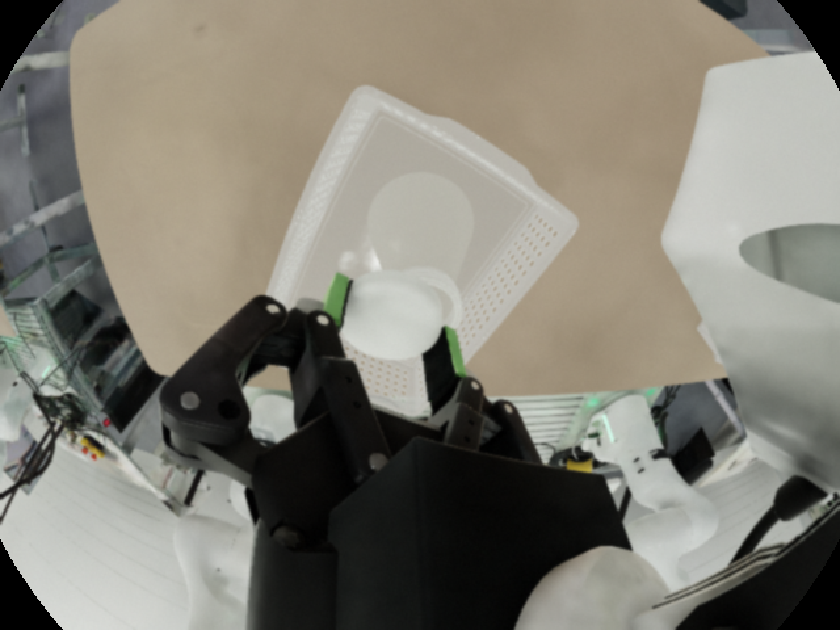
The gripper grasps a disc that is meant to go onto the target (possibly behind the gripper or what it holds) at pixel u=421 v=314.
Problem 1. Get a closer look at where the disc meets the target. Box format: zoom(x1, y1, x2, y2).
zoom(260, 160, 490, 390)
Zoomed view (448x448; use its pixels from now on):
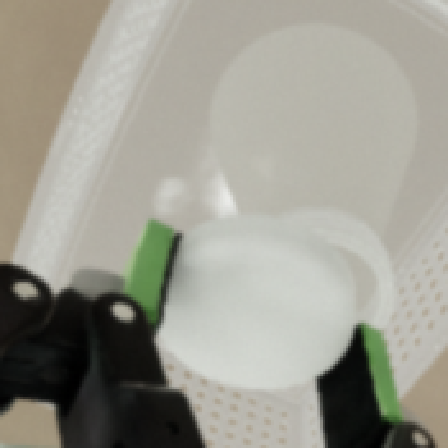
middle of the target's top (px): (316, 301)
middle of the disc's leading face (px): (257, 291)
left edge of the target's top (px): (235, 296)
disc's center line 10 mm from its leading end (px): (253, 317)
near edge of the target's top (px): (322, 229)
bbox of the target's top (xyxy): [236, 229, 395, 362]
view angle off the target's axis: 34°
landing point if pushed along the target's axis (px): (259, 278)
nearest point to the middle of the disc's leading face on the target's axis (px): (316, 314)

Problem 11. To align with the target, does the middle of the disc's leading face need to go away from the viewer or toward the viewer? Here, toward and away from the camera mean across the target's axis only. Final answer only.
away

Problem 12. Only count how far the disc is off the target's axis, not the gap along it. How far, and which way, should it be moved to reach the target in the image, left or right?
16.4 mm right

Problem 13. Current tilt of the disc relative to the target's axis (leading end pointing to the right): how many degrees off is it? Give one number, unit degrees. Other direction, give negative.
2

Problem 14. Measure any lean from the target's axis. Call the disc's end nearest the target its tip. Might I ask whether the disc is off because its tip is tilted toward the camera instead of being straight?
Yes
